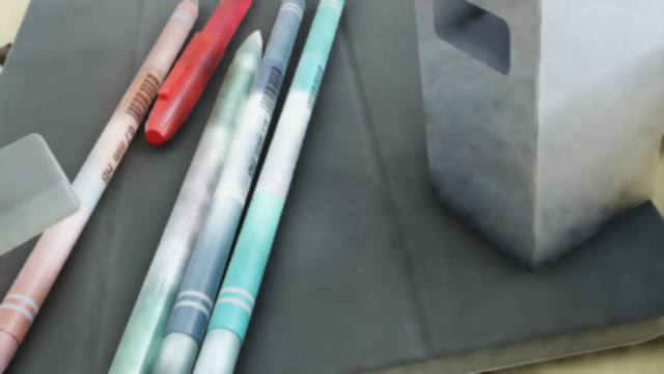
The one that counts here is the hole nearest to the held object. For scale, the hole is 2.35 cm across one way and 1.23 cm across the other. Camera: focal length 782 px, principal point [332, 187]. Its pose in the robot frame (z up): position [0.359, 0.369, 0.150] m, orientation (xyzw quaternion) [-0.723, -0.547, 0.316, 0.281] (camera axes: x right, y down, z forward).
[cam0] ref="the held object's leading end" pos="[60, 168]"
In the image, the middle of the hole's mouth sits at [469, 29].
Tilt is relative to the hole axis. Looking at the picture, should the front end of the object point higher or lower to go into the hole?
lower

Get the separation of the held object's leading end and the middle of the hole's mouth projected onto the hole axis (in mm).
81.7

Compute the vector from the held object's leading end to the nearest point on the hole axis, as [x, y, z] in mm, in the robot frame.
[3.9, 1.5, -8.2]

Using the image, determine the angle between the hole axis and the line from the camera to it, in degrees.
57

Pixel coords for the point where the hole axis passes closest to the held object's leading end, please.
[86, 217]

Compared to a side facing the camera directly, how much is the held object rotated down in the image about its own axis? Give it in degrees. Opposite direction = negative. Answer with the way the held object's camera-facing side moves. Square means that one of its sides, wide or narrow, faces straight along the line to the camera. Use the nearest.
33

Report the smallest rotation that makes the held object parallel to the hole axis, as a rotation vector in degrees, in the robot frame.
[-4, -2, 1]

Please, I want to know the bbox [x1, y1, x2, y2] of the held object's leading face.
[36, 127, 86, 211]

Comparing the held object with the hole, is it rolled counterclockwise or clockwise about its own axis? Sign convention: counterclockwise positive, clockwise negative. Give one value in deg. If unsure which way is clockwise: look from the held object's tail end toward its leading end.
0

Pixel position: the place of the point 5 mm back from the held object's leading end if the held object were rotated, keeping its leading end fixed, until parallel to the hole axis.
[31, 181]

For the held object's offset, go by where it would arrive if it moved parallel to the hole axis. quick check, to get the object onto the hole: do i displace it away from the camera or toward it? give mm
away from the camera, 1.2 mm

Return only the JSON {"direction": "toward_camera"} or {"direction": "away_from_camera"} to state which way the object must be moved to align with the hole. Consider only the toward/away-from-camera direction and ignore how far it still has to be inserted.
{"direction": "away_from_camera"}

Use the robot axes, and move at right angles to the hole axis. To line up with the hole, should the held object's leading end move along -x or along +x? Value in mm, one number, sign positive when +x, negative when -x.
3.9

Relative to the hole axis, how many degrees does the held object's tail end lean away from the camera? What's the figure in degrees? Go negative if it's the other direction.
3

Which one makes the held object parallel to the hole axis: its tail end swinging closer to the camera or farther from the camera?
closer

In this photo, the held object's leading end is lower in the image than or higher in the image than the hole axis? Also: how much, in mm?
9.1 mm higher

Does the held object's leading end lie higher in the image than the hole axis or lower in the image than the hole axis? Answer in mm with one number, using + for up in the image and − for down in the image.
9.1

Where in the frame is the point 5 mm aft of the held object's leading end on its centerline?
[32, 183]

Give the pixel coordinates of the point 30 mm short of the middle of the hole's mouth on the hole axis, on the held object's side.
[345, 90]
